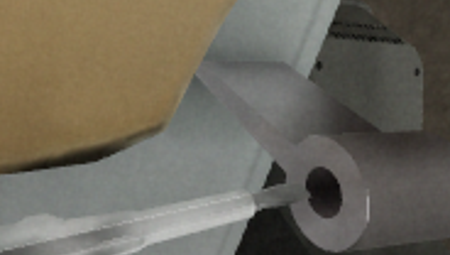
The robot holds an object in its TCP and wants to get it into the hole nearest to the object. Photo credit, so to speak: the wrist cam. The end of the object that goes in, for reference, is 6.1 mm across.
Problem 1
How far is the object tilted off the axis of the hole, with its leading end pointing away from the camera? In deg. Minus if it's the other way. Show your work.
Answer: Leading end at (304, 189)
50 mm back along its center line: (108, 236)
If it were straight, that would be at (99, 206)
The difference has a component of 4.3 px toward the camera
At about 2.1 px/mm, that's 4.3 / 2.1 = 2.0 mm
Its back end leans asin(2.0 / 50) = 2° that way, so its leading end points away from the camera
Final answer: 2

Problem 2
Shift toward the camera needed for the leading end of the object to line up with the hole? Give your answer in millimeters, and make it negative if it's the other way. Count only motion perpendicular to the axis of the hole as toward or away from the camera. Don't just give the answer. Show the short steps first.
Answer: Leading end at (304, 189), hole at (323, 192)
Gap along the axis ≈ 13.0 mm
Pushed straight in, it lands at (349, 186)
Its miss has a component of 26.7 px toward the camera
Scale that way ≈ 3.06 px/mm
Offset = 26.7 / 3.06 = 8.7 mm
Final answer: -8.7

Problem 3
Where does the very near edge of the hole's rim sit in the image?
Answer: (341, 190)

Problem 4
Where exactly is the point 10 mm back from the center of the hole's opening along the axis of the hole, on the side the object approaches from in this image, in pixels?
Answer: (290, 195)
